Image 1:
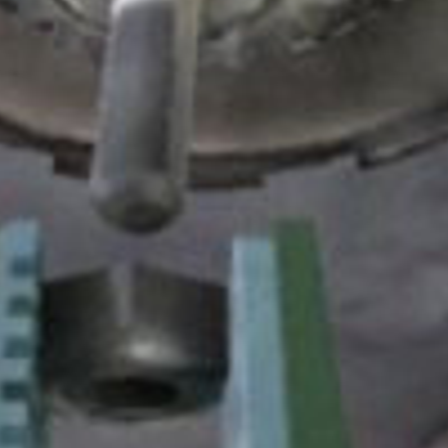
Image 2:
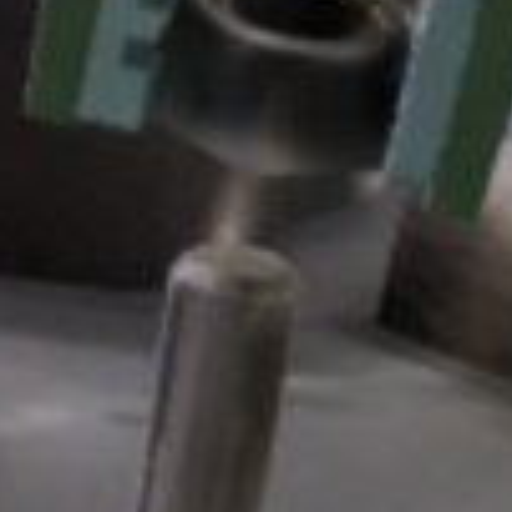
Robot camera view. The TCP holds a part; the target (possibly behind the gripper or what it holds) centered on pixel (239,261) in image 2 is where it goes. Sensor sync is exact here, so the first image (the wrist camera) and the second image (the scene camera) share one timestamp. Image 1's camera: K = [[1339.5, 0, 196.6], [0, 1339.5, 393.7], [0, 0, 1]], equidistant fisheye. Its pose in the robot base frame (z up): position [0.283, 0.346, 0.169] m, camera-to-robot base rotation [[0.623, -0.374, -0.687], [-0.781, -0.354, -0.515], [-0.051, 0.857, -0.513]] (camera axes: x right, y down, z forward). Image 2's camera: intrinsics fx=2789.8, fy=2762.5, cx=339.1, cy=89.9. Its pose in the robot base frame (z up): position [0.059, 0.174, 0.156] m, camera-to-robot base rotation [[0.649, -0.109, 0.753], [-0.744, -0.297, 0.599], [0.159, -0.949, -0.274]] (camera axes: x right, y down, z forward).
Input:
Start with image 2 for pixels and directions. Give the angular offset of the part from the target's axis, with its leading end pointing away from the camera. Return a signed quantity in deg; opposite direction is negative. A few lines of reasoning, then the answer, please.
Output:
If it were straight, the part would be seen about 73° from end-on
It's seen about 62° from end-on
Its tail end leans 73 - 62 = 11° towards the camera, so its leading end points away from the camera
Answer: 11

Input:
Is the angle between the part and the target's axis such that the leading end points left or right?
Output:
left
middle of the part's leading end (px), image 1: (131, 308)
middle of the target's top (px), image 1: (135, 213)
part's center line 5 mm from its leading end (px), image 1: (130, 361)
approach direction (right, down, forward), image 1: [0.05, -0.86, 0.51]
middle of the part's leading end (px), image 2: (272, 110)
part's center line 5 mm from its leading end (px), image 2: (286, 47)
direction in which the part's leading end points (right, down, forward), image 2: [-0.20, 0.87, 0.46]
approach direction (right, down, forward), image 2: [-0.16, 0.95, 0.27]
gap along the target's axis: 11.2 mm
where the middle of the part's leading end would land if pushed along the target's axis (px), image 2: (247, 260)
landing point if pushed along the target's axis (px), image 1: (140, 210)

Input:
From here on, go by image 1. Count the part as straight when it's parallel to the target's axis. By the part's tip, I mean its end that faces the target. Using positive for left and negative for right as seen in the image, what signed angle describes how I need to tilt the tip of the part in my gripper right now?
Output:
-4°

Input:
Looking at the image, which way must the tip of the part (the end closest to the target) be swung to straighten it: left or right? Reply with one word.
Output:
right
